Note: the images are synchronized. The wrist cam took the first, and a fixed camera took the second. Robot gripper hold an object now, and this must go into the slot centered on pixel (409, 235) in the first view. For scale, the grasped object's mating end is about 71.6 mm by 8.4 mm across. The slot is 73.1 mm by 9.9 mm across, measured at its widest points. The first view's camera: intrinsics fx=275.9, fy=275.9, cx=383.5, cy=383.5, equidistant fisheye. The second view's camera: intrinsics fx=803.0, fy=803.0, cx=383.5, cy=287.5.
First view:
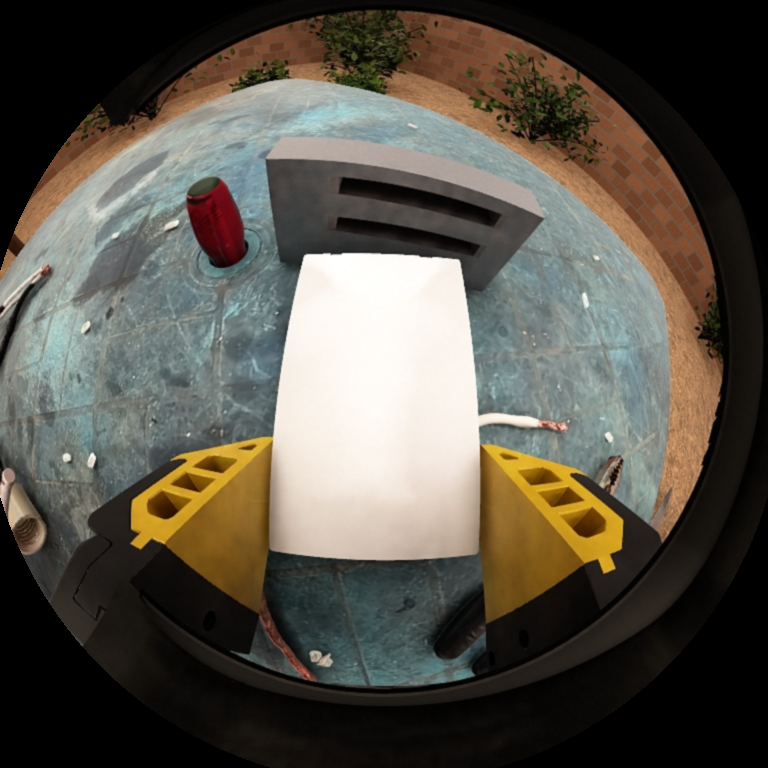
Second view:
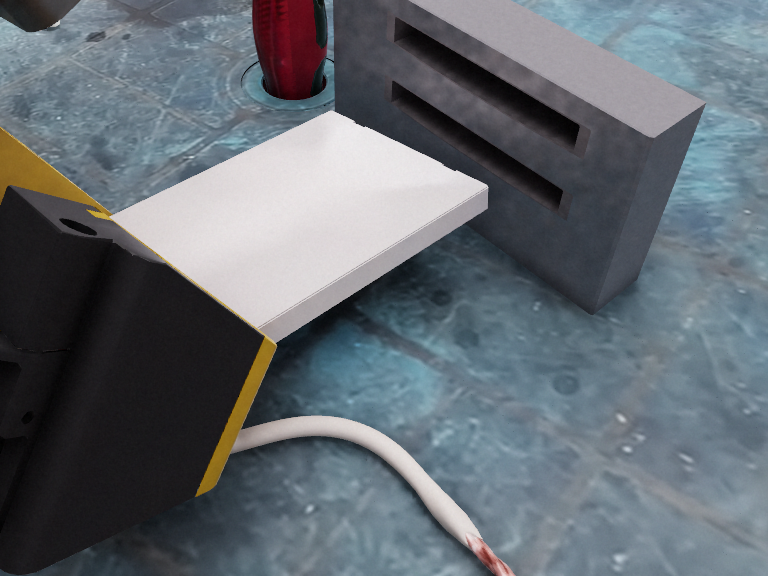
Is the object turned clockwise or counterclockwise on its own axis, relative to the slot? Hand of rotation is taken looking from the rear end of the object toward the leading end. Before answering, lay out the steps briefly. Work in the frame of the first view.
Across its leading end, its midline runs from (305, 259) to (457, 263)
Matched to the slot, that would run from (304, 251) to (453, 271)
So it's rolled about 10° counterclockwise
Final answer: counterclockwise
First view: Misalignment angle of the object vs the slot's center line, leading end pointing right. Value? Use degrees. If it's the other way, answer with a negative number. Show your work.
Leading end at (381, 258)
50 mm back along its center line: (378, 356)
If it were straight, that would be at (375, 357)
The difference has a component of 3.1 px right
At about 2.66 px/mm, that's 3.1 / 2.66 = 1.2 mm
Its rear end leans asin(1.2 / 50) = 1° that way, so its leading end points left
Final answer: -1
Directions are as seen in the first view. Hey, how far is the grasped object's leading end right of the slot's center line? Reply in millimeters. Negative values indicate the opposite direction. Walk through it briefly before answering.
Leading end at (381, 258), slot at (409, 235)
Gap along the axis ≈ 16.0 mm
Pushed straight in, it lands at (383, 235)
Its miss has a component of 26.6 px left
Scale that way ≈ 2.04 px/mm
Offset = 26.6 / 2.04 = 13.0 mm
Final answer: -13.0
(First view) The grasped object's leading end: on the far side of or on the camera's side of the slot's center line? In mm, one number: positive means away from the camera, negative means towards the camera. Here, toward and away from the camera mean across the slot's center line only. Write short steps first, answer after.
The first view: leading end at (381, 258), slot at (409, 235)
The second view: leading end at (405, 154), slot at (470, 144)
Let g be the gap along the axis, d the offset away from the first view's camera, and s the offset to the right in the first view
s ≈ -13.1 mm
In the first view it looks 10.8 mm out along the axis: 0.67 g + 0.74 d + 0.05 s = 10.8
In the second view it looks -7.4 mm across the axis (down is positive): 0.78 d + 0.62 s = -7.4
Solving: g = 16.1 mm, d = 0.9 mm
Final answer: 0.9
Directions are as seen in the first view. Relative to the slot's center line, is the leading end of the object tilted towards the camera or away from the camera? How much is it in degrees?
away, 1°
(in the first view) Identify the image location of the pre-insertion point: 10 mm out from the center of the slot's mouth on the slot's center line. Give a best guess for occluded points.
(409, 249)
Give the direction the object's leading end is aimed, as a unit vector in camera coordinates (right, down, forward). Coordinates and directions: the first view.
[0.02, -0.95, 0.31]
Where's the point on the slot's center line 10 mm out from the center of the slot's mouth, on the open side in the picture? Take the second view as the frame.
(447, 156)
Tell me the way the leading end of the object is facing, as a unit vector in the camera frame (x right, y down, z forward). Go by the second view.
[0.73, -0.47, 0.50]
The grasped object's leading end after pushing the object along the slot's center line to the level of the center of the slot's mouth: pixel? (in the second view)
(440, 134)
